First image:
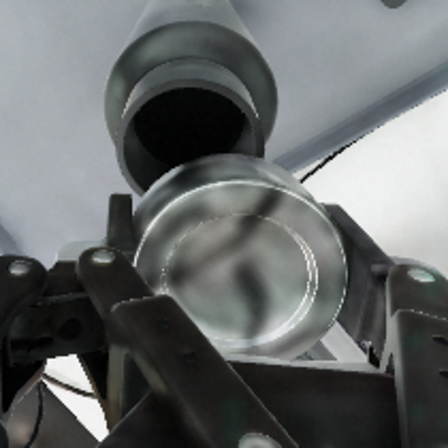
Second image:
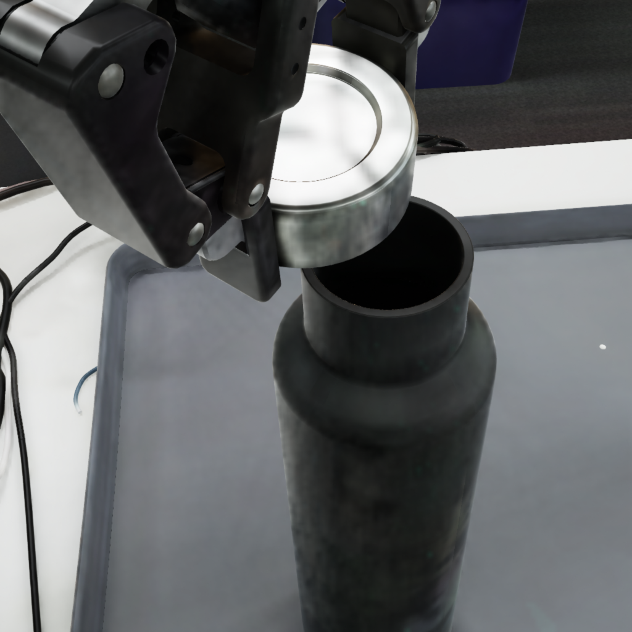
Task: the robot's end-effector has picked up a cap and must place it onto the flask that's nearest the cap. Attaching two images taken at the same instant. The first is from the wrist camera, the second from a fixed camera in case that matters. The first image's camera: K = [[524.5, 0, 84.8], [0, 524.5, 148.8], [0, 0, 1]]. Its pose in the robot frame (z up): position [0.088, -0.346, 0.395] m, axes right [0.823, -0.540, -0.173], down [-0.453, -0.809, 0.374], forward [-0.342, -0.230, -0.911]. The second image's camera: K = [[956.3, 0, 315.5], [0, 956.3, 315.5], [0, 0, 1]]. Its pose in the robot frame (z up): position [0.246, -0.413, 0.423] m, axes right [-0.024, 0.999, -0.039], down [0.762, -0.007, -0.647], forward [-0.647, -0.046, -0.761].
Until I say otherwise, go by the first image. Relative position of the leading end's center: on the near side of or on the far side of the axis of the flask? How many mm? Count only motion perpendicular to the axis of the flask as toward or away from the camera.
far side, 20.6 mm
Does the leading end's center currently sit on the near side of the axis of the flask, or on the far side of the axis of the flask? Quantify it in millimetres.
far side, 20.6 mm
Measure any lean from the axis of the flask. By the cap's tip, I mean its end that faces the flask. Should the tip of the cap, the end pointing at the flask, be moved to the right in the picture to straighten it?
Yes
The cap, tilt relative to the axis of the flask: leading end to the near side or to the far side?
far side
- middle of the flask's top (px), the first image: [188, 150]
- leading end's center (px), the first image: [223, 243]
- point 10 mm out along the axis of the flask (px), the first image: [188, 162]
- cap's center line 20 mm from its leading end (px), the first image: [236, 278]
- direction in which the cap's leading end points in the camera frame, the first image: [0.08, -0.29, 0.96]
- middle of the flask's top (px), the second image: [386, 251]
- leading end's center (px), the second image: [303, 181]
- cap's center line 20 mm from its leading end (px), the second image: [301, 127]
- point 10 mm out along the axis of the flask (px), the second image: [386, 225]
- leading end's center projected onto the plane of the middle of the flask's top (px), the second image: [307, 250]
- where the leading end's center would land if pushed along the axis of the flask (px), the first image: [218, 203]
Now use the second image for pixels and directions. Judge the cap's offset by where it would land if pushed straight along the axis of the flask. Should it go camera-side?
Yes.
